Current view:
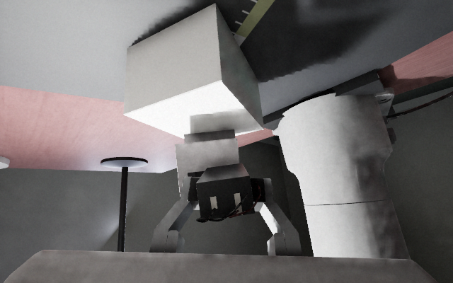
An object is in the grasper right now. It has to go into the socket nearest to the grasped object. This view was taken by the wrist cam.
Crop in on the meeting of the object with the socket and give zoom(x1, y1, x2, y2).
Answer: zoom(160, 120, 290, 250)
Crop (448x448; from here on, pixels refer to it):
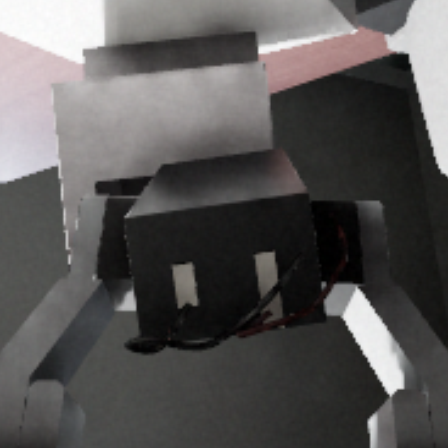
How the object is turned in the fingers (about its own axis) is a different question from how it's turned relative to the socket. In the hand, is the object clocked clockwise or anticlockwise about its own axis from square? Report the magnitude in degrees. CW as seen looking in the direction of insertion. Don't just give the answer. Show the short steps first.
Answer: Across its leading end, its midline runs from (166, 205) to (288, 187)
Square in the fingers, that would run from (165, 195) to (288, 197)
So it's rolled about 9° anticlockwise
Final answer: anticlockwise, 9°
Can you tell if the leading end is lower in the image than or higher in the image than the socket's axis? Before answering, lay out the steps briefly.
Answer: Leading end at (227, 196), socket at (168, 224)
Gap along the axis ≈ 5.1 mm
Pushed straight in, it lands at (227, 192)
Its miss has a component of 32.2 px toward the top of the picture
Scale that way ≈ 4.17 px/mm
Offset = 32.2 / 4.17 = 7.7 mm
Final answer: higher
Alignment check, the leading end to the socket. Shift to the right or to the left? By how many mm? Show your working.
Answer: Leading end at (227, 196), socket at (168, 224)
Gap along the axis ≈ 5.1 mm
Pushed straight in, it lands at (227, 192)
Its miss has a component of 59.2 px to the right
Scale that way ≈ 4.15 px/mm
Offset = 59.2 / 4.15 = 14.3 mm
Final answer: left, 14.3 mm
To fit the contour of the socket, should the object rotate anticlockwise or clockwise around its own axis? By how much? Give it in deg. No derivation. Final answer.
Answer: clockwise, 2°
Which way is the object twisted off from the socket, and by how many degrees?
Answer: Counterclockwise, 2°
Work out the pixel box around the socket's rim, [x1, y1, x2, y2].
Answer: [94, 167, 242, 282]
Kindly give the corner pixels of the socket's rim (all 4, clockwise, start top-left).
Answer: (94, 181), (231, 167), (242, 268), (104, 282)
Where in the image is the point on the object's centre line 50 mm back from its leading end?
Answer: (225, 257)
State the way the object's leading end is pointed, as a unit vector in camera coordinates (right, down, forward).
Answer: [0.01, -0.02, 1.00]
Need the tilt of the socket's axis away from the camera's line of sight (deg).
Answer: 13°
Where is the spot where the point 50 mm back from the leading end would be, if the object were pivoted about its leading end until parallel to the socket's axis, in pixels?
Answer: (224, 251)
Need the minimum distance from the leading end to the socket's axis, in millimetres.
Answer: 16.2 mm
